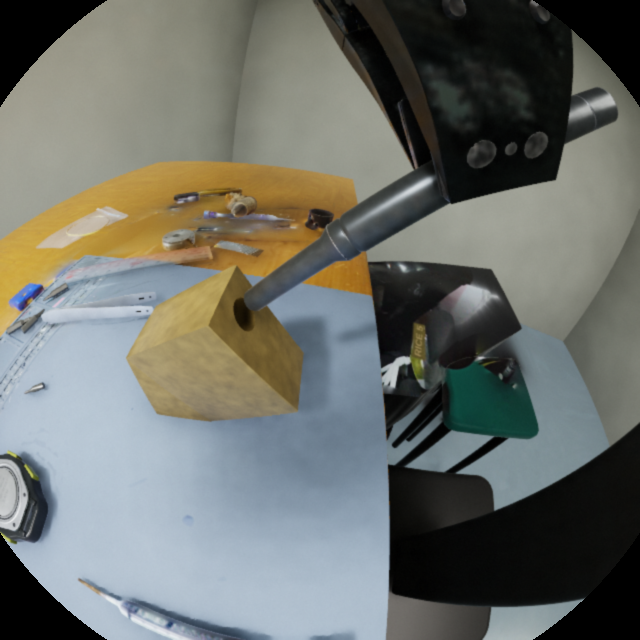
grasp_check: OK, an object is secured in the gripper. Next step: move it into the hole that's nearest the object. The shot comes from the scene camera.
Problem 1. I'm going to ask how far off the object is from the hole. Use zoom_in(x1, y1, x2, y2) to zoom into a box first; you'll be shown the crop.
zoom_in(190, 200, 400, 410)
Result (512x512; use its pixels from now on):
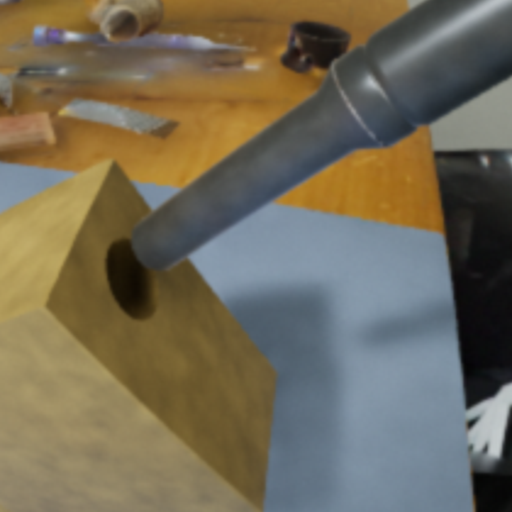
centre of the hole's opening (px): [133, 278]
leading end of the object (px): [147, 249]
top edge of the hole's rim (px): [119, 237]
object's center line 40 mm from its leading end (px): [440, 54]
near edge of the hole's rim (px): [109, 288]
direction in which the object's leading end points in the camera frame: [-0.78, 0.42, 0.45]
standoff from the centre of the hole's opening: 5.4 mm
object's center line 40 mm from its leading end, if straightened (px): [482, 134]
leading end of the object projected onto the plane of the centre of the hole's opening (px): [113, 263]
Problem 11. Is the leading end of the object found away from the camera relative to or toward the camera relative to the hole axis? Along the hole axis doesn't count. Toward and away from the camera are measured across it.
toward
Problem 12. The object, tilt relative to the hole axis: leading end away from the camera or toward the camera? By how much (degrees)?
away, 7°
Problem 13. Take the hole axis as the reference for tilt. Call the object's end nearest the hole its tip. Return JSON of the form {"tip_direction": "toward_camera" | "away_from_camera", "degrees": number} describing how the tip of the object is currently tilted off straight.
{"tip_direction": "away_from_camera", "degrees": 7}
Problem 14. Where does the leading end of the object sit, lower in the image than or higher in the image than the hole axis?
higher
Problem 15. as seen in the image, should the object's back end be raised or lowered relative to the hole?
it should be lowered.
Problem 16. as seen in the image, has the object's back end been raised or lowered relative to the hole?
it's been raised.
